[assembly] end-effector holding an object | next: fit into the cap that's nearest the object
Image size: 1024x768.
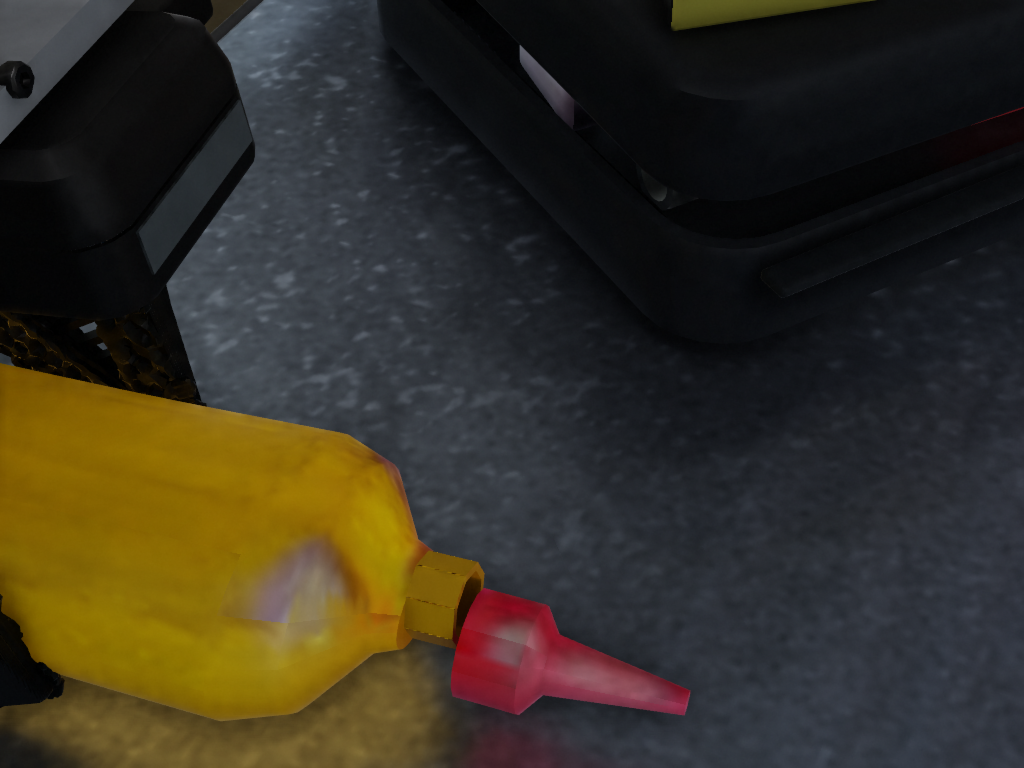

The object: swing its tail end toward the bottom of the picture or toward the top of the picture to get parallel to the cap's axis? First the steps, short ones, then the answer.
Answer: Leading end at [468, 606]
50 mm back along its center line: [211, 542]
If it were straight, that would be at [209, 533]
The difference has a component of 8.7 px toward the bottom of the picture
At about 5.61 px/mm, that's 8.7 / 5.61 = 1.6 mm
Its tail end leans asin(1.6 / 50) = 2° that way, so its leading end points toward the top of the picture
Answer: Up
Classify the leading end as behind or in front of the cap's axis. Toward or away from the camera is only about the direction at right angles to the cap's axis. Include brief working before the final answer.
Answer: Leading end at [468, 606], cap at [471, 642]
Gap along the axis ≈ 1.6 mm
Pushed straight in, it lands at [477, 608]
Its miss has a component of 3.7 px toward the viewer
Scale that way ≈ 1.39 px/mm
Offset = 3.7 / 1.39 = 2.7 mm
Answer: In front
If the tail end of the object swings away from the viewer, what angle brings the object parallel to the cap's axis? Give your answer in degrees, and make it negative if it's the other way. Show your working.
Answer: Leading end at [468, 606]
50 mm back along its center line: [211, 542]
If it were straight, that would be at [209, 533]
The difference has a component of 4.2 px away from the viewer
At about 2.31 px/mm, that's 4.2 / 2.31 = 1.8 mm
Its tail end leans asin(1.8 / 50) = 2° that way, so its leading end points toward the viewer
Answer: -2
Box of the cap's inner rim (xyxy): [454, 595, 488, 690]
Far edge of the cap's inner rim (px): [482, 645]
